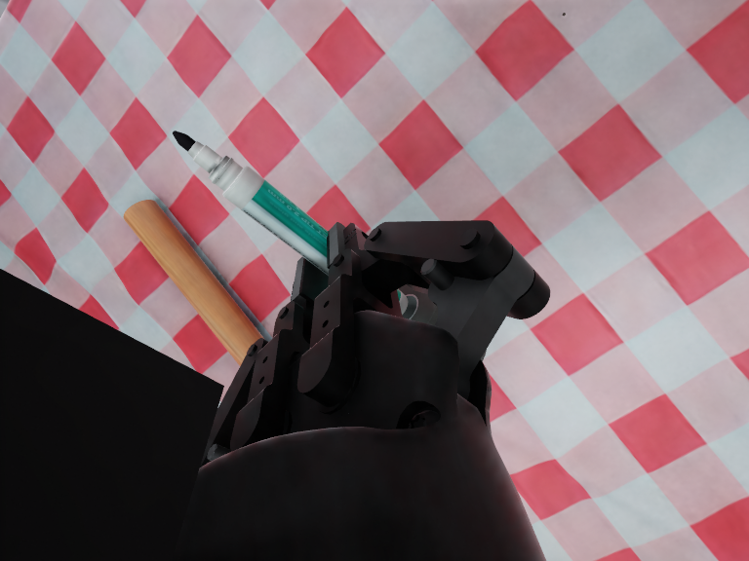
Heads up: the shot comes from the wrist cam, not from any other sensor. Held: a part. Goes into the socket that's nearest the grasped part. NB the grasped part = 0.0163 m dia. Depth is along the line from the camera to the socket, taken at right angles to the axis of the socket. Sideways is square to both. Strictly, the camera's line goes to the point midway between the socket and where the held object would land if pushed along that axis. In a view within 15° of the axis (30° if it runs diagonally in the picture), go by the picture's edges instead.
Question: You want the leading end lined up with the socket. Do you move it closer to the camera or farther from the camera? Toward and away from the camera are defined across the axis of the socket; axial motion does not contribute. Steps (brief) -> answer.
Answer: Leading end at x=398, y=309, socket at x=403, y=309
Gap along the axis ≈ 1.6 mm
Pushed straight in, it lands at x=400, y=310
Its miss has a component of 2.1 px farther from the camera
Scale that way ≈ 1.14 px/mm
Offset = 2.1 / 1.14 = 1.8 mm
Final answer: Closer
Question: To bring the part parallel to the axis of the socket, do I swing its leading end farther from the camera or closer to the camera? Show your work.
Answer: If it were straight, the part would be seen about 54° from end-on
It's seen about 58° from end-on
Its tail end leans 58 - 54 = 4° farther from the camera, so its leading end points closer to the camera
Final answer: Farther
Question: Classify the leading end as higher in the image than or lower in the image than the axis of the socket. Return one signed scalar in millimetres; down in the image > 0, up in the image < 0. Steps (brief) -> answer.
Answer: Leading end at x=398, y=309, socket at x=403, y=309
Gap along the axis ≈ 1.6 mm
Pushed straight in, it lands at x=400, y=310
Its miss has a component of 3.0 px down in the image
Scale that way ≈ 1.92 px/mm
Offset = 3.0 / 1.92 = 1.6 mm
Final answer: 1.6
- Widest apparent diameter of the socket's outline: 33 px
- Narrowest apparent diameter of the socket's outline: 20 px
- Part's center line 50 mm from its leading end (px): x=325, y=252
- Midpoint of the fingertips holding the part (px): x=334, y=260
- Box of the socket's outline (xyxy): [390, 295, 416, 324]
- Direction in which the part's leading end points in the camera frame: [0.70, 0.56, 0.45]
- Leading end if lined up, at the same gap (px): x=401, y=308
